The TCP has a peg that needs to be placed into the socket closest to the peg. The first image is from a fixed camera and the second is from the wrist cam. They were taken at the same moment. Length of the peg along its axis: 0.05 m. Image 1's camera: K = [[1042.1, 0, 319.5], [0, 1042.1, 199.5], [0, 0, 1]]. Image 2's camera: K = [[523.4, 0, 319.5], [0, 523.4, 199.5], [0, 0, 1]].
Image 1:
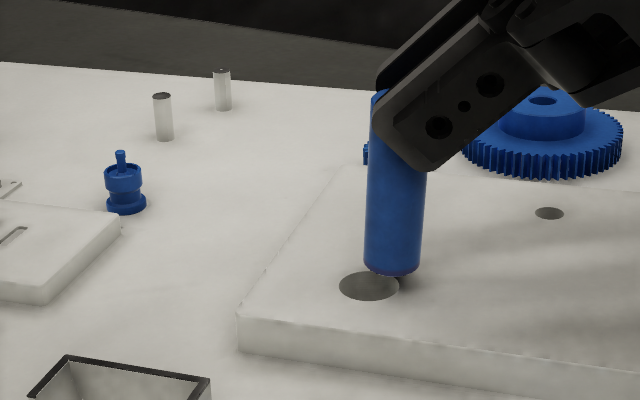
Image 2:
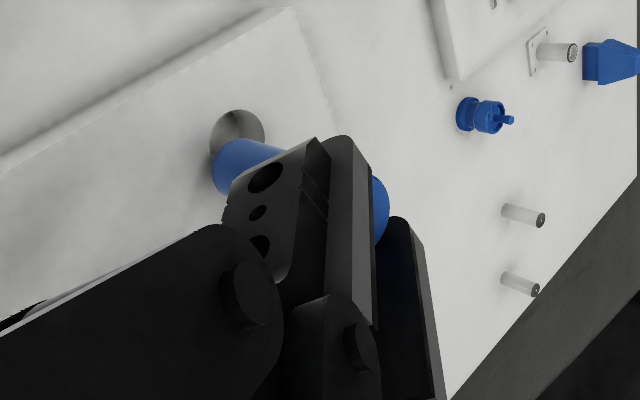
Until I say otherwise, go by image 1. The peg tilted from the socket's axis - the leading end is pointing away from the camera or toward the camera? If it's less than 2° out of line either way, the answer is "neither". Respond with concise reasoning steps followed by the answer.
If it were straight, the peg would be seen about 61° from end-on
It's seen about 56° from end-on
Its rear end leans 61 - 56 = 5° toward the camera, so its leading end points away from the camera
Answer: away
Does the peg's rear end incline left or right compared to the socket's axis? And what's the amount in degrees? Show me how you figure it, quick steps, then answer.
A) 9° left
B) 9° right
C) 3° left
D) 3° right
Leading end at (391, 261)
30 mm back along its center line: (397, 168)
If it were straight, that would be at (391, 163)
The difference has a component of 5.9 px right
At about 3.75 px/mm, that's 5.9 / 3.75 = 1.6 mm
Its rear end leans asin(1.6 / 30) = 3° that way, so its leading end points left
Answer: D
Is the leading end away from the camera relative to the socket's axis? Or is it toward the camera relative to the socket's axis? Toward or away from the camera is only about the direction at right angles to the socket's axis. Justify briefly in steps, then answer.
Image 1: leading end at (391, 261), socket at (368, 285)
Image 2: leading end at (240, 168), socket at (238, 141)
Let g be the gap along the axis, d the offset away from image 1's camera, and s the offset to the right in image 1
s ≈ 6.4 mm
In image 1 it looks 6.7 mm out along the axis: 0.86 g + 0.5 d - 0.01 s = 6.7
In image 2 it looks 6.6 mm across the axis (down is positive): 0.47 d + 0.88 s = 6.6
Solving: g = 6.7 mm, d = 2.1 mm
Answer: away
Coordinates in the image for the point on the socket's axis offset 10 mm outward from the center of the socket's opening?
(368, 254)
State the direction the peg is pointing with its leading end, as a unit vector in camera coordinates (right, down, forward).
[-0.02, 0.86, 0.52]
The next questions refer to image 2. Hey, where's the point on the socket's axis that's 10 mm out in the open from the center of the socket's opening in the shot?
(258, 147)
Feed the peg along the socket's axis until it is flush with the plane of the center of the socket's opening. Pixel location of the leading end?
(227, 164)
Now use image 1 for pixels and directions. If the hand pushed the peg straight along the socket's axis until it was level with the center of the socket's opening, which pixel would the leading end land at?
(391, 281)
